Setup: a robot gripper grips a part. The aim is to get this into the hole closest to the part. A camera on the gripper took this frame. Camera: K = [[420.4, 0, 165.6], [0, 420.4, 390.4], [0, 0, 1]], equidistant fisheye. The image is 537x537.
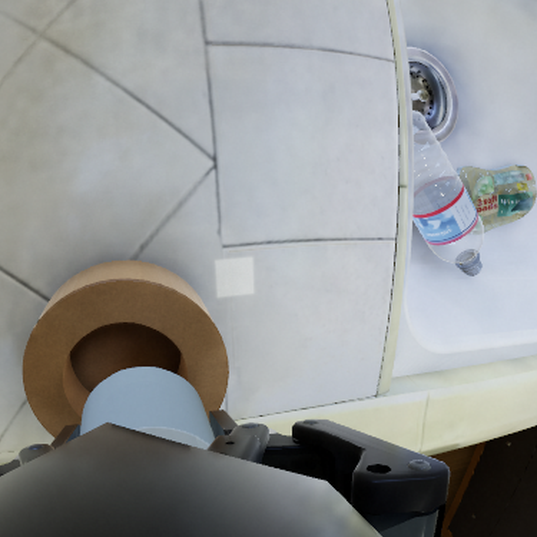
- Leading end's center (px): (143, 421)
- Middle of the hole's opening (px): (125, 381)
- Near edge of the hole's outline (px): (123, 322)
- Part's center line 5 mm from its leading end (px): (144, 427)
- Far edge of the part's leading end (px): (144, 470)
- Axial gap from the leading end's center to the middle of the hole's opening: 10 mm
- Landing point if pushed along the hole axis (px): (142, 410)
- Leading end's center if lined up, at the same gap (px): (125, 392)
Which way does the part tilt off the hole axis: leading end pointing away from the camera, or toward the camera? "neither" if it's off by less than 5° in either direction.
neither
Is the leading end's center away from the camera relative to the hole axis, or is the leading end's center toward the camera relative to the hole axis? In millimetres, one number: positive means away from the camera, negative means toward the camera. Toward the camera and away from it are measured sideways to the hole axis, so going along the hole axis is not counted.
16
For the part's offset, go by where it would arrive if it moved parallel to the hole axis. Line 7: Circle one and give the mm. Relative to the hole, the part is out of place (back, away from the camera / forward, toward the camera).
Back, away from the camera, 16 mm
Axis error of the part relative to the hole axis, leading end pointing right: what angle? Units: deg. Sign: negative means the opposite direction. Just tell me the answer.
-1
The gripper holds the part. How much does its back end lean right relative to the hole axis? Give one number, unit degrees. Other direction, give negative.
1
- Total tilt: 2°
